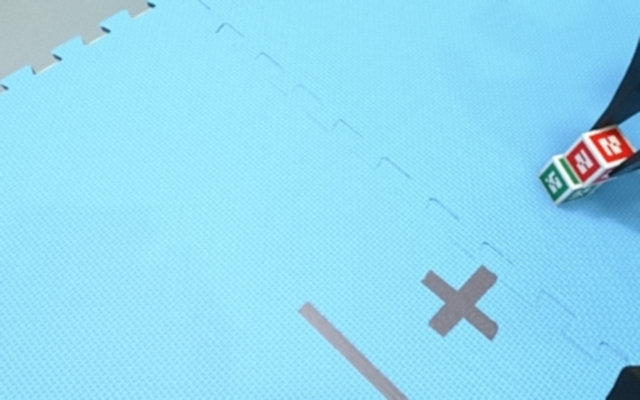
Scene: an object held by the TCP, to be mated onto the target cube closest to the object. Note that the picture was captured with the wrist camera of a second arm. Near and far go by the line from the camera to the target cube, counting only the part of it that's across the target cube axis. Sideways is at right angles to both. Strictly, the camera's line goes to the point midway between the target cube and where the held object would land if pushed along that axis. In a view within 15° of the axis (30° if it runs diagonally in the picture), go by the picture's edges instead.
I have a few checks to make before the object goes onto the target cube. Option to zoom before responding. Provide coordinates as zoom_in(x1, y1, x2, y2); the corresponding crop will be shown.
zoom_in(500, 120, 640, 260)
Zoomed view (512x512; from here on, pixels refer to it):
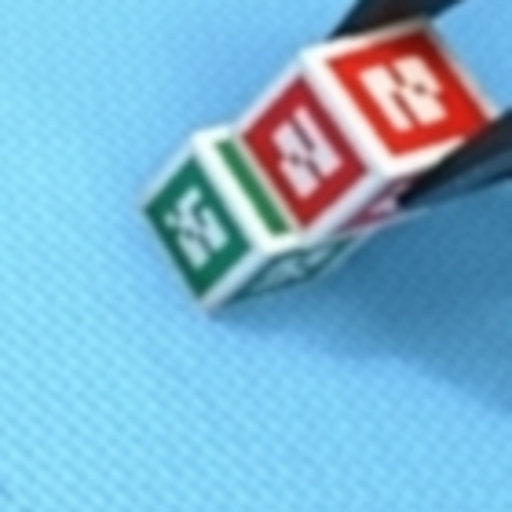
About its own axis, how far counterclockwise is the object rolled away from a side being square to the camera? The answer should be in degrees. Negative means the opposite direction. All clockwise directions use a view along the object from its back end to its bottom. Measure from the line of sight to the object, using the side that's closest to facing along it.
-21
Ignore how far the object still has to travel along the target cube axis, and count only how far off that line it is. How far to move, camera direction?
6 mm toward the camera.
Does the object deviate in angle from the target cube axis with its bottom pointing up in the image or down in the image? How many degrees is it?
up, 1 degree
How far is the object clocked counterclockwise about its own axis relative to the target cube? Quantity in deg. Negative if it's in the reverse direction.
1
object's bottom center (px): (324, 172)
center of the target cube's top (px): (290, 175)
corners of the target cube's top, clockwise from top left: (191, 134), (312, 100), (392, 216), (267, 254)
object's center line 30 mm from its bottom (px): (400, 100)
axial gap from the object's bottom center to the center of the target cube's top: 1 mm
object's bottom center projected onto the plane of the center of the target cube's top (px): (322, 173)
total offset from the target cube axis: 8 mm
